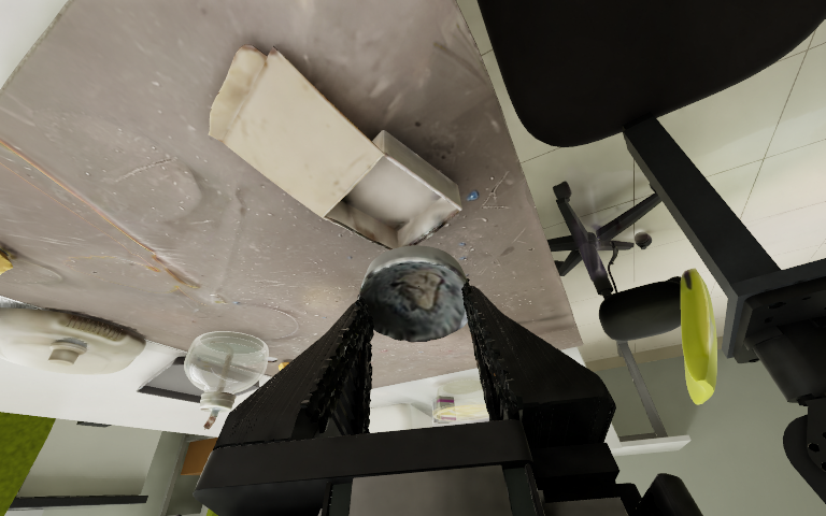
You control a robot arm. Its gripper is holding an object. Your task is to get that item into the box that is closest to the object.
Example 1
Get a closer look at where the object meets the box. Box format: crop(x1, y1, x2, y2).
crop(220, 70, 540, 390)
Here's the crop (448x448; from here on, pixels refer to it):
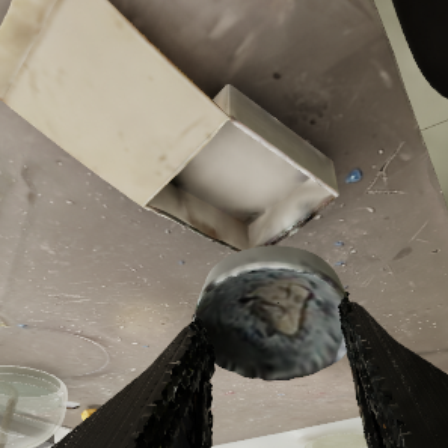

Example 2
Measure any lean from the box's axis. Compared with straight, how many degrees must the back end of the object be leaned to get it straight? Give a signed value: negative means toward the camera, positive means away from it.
+19°

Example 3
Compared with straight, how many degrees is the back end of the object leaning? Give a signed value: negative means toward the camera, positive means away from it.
-19°

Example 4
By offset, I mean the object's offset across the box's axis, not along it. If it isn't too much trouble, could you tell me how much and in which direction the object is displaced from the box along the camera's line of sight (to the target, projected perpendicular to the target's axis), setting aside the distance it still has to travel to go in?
8 mm away from the camera

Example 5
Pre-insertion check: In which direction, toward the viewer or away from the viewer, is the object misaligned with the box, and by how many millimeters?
Away from the viewer, 8 mm

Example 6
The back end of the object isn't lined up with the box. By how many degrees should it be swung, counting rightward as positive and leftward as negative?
+2°

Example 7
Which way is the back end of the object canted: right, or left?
It's canted left.

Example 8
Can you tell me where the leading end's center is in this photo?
(275, 300)

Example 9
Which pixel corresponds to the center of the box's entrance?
(240, 199)

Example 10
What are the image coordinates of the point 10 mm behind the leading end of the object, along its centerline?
(276, 321)

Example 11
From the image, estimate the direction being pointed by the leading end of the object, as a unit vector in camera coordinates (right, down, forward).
[-0.02, -0.59, 0.81]

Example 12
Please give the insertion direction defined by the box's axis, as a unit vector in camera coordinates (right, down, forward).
[-0.05, -0.81, 0.58]

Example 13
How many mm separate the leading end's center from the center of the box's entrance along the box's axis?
39 mm

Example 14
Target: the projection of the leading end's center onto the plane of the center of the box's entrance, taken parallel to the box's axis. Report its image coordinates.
(269, 212)

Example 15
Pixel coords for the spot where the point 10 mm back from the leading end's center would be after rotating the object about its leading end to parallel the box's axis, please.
(276, 327)
